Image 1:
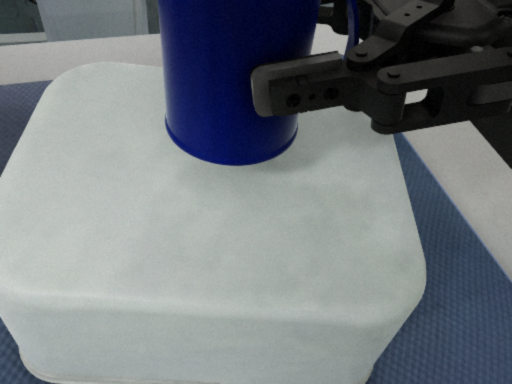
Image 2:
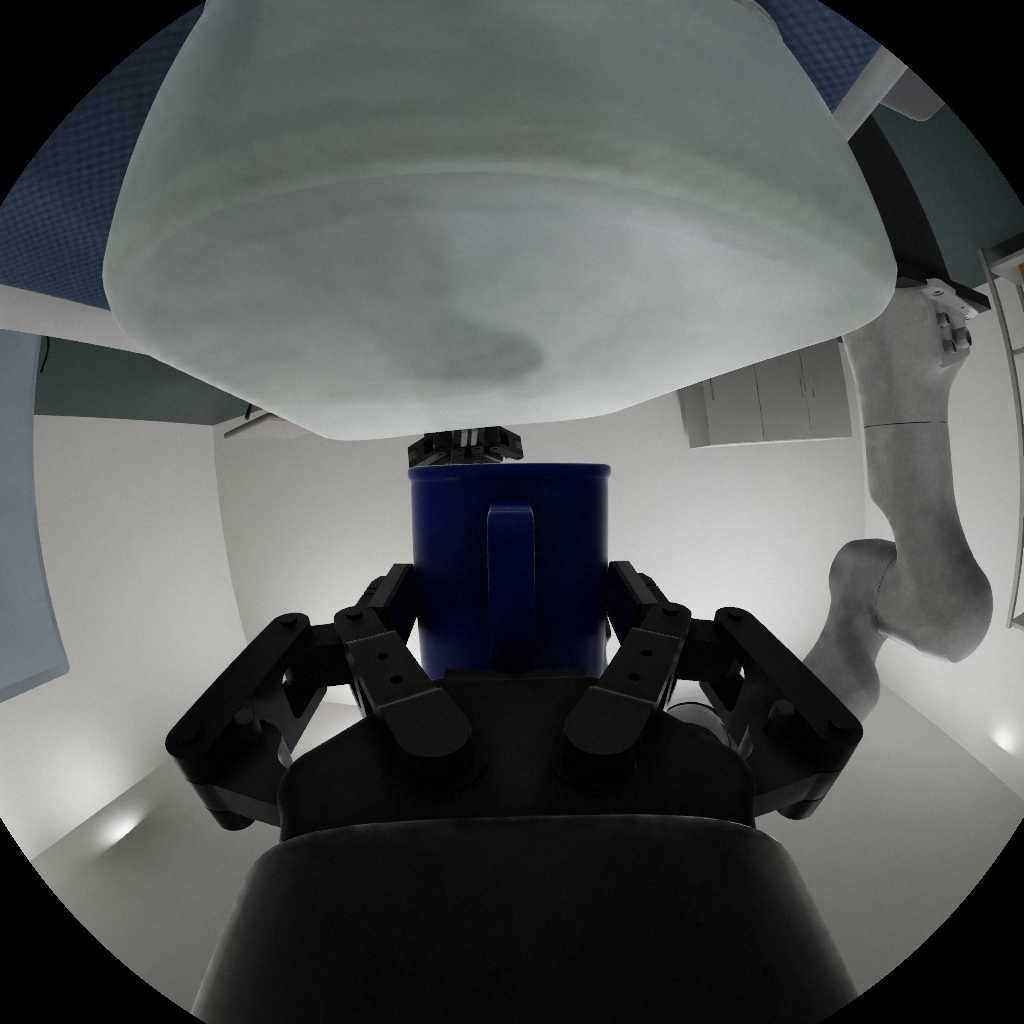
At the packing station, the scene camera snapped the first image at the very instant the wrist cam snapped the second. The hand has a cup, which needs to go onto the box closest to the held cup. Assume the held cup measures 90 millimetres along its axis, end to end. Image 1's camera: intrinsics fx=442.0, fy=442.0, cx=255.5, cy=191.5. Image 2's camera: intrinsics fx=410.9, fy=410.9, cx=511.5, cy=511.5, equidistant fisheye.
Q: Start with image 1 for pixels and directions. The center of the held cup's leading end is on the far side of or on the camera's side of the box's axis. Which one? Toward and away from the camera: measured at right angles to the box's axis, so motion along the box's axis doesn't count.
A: far side
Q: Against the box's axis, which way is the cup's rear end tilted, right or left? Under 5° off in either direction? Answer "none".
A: none
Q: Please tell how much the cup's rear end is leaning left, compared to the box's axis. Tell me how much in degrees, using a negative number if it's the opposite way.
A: +1
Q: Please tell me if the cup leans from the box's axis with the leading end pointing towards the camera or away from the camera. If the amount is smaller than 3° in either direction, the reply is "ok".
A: towards
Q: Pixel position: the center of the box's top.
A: [216, 161]
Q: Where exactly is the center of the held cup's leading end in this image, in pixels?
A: [232, 122]
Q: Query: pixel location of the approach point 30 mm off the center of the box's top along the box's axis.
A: [219, 124]
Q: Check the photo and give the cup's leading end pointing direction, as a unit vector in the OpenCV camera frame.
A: [-0.09, 0.70, 0.71]
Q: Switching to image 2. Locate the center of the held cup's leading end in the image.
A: [509, 465]
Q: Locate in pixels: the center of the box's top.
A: [504, 390]
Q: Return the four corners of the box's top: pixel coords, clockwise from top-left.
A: [40, 310], [925, 316], [597, 419], [339, 445]
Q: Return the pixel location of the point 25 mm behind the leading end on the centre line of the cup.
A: [510, 533]
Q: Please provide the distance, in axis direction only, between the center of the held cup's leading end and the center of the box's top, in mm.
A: 29
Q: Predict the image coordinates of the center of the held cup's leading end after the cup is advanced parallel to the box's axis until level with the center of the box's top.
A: [500, 386]
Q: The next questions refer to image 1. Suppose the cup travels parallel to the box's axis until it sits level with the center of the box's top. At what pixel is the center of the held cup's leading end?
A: [228, 159]
